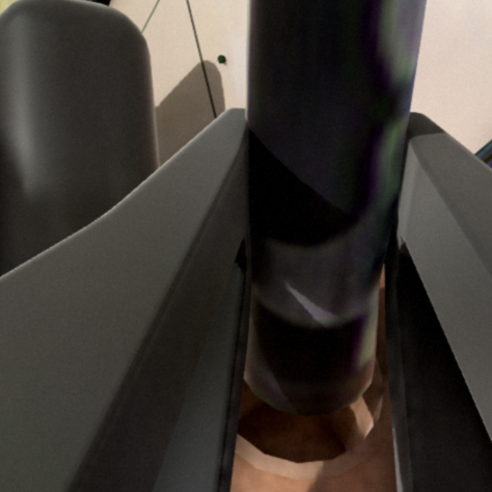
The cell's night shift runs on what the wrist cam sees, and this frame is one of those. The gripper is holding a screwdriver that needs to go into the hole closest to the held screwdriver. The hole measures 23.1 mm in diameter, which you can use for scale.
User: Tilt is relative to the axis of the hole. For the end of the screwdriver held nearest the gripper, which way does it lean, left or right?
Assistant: left

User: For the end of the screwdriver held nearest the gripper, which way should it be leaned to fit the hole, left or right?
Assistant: right

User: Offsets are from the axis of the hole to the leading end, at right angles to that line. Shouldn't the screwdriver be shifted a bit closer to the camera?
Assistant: Yes

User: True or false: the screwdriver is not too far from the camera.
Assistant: False

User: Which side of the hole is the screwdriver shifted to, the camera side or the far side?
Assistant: The far side, 1.3 mm.

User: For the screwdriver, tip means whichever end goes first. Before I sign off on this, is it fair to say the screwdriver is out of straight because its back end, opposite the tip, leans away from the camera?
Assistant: Yes

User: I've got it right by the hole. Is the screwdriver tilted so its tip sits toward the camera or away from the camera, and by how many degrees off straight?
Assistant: Tip toward the camera, 9°
